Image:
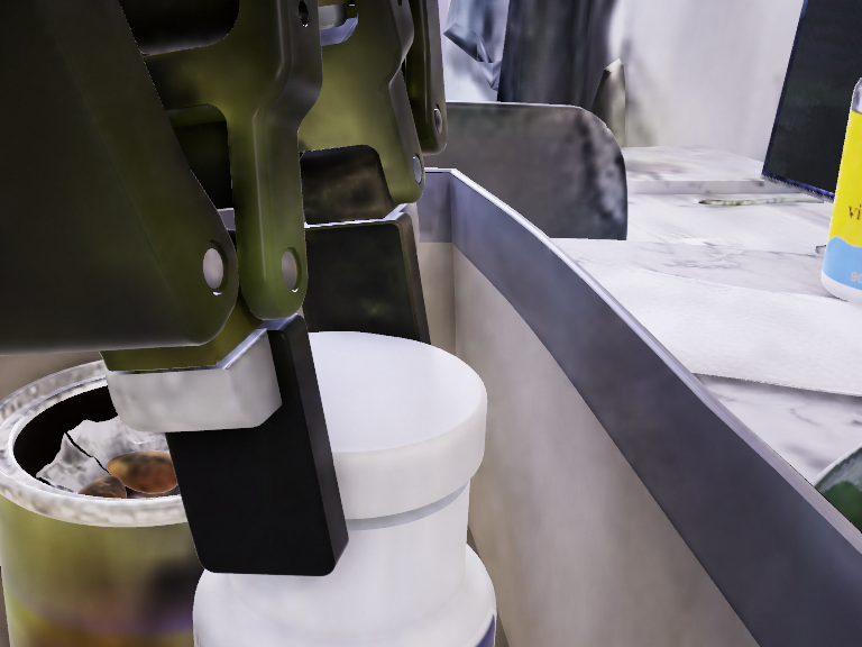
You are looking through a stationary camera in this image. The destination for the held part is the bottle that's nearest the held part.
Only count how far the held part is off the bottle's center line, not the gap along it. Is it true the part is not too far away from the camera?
No
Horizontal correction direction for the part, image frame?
right
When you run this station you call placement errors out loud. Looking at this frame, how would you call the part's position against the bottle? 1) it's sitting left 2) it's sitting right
1
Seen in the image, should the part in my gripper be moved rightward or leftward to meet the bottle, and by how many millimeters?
Rightward, 1 mm
